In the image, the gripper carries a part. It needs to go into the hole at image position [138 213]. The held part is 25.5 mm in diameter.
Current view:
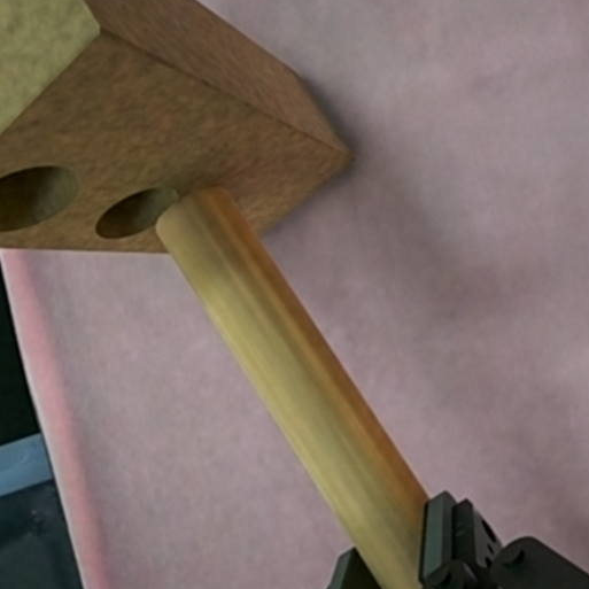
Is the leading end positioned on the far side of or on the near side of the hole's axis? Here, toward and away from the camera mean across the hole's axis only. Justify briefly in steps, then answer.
Leading end at (191, 210), hole at (138, 213)
Gap along the axis ≈ 6.8 mm
Pushed straight in, it lands at (180, 193)
Its miss has a component of 1.7 px to the far side
Scale that way ≈ 1.41 px/mm
Offset = 1.7 / 1.41 = 1.2 mm
=> far side

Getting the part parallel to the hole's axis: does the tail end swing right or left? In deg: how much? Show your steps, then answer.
Leading end at (191, 210)
50 mm back along its center line: (276, 342)
If it were straight, that would be at (275, 342)
The difference has a component of 1.6 px right
At about 3.34 px/mm, that's 1.6 / 3.34 = 0.5 mm
Its tail end leans asin(0.5 / 50) = 1° that way, so its leading end points left
=> left, 1°

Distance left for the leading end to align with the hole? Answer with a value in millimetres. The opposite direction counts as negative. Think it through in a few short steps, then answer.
Leading end at (191, 210), hole at (138, 213)
Gap along the axis ≈ 6.8 mm
Pushed straight in, it lands at (180, 193)
Its miss has a component of 47.4 px right
Scale that way ≈ 3.29 px/mm
Offset = 47.4 / 3.29 = 14.4 mm
=> 14.4

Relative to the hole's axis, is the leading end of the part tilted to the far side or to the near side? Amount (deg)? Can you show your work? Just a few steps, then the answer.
Leading end at (191, 210)
50 mm back along its center line: (276, 342)
If it were straight, that would be at (275, 342)
The difference has a component of 0.2 px to the far side
At about 0.53 px/mm, that's 0.2 / 0.53 = 0.4 mm
Its tail end leans asin(0.4 / 50) = 0° that way
=> 0°

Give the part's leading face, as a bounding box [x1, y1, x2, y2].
[153, 185, 227, 234]

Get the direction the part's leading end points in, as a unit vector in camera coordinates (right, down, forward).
[-0.56, -0.82, 0.12]

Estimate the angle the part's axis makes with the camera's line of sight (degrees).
67°
